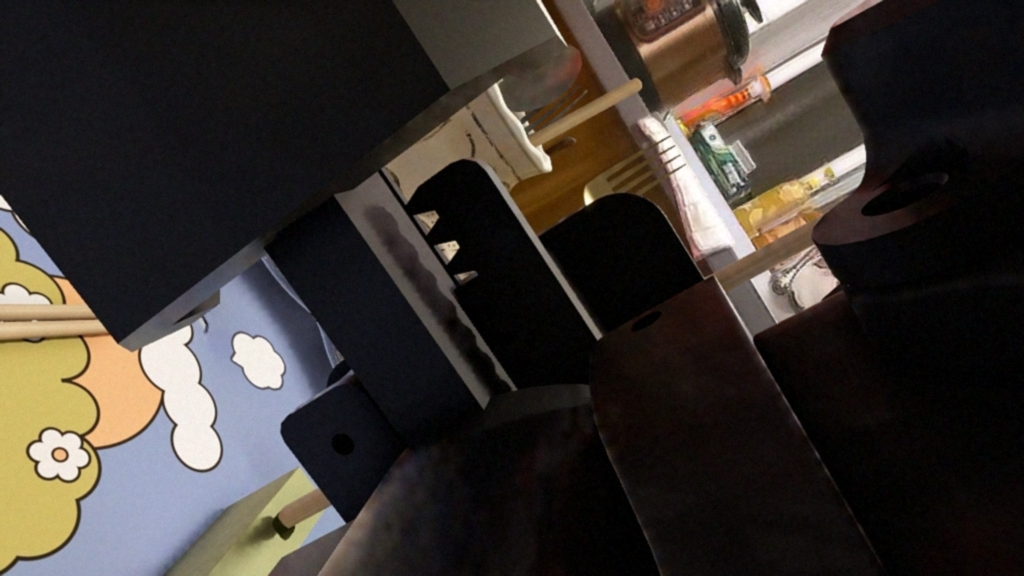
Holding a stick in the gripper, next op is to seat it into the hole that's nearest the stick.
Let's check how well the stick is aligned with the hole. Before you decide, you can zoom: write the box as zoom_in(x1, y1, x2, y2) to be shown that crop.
zoom_in(220, 470, 320, 570)
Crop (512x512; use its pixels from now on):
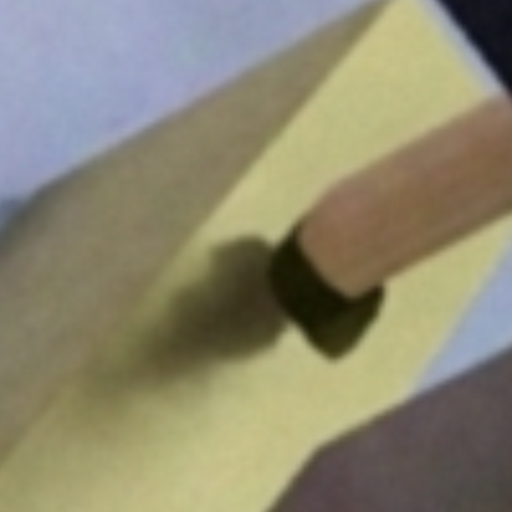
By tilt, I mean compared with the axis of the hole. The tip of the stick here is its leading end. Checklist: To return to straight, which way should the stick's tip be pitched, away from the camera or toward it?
The tip should be pitched 5° toward the camera.
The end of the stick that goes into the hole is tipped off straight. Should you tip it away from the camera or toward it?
toward
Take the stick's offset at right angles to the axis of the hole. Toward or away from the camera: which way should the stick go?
Away from the camera
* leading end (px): [339, 242]
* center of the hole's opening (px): [327, 282]
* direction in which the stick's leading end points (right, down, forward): [-0.81, 0.49, 0.31]
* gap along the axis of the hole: 5.8 mm
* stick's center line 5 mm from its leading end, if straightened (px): [399, 209]
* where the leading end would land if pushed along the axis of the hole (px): [270, 280]
